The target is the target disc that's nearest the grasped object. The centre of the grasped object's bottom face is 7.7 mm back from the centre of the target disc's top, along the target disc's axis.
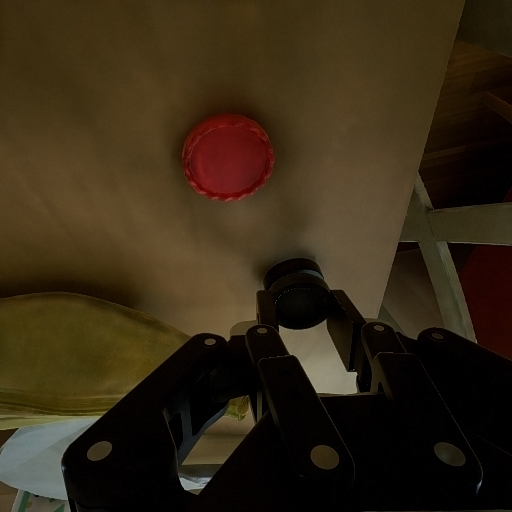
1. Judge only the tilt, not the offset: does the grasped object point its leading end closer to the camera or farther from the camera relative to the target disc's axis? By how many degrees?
Farther, 15°

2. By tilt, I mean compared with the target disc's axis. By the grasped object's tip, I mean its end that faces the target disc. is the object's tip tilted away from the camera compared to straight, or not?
yes

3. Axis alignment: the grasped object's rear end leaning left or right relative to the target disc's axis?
Left

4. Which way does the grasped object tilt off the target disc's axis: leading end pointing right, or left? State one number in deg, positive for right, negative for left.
+6

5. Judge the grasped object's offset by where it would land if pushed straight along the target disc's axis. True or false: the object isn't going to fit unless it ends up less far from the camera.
False
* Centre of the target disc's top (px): [295, 288]
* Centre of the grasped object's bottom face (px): [298, 297]
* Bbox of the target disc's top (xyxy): [265, 268, 324, 306]
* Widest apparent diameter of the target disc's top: 61 px
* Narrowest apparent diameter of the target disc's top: 35 px
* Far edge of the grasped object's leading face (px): [304, 318]
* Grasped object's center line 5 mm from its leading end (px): [299, 304]
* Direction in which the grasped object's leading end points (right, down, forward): [-0.01, -0.58, 0.82]
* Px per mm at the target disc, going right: 1.9
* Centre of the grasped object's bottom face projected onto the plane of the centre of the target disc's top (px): [294, 285]
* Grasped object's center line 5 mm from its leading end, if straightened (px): [301, 305]
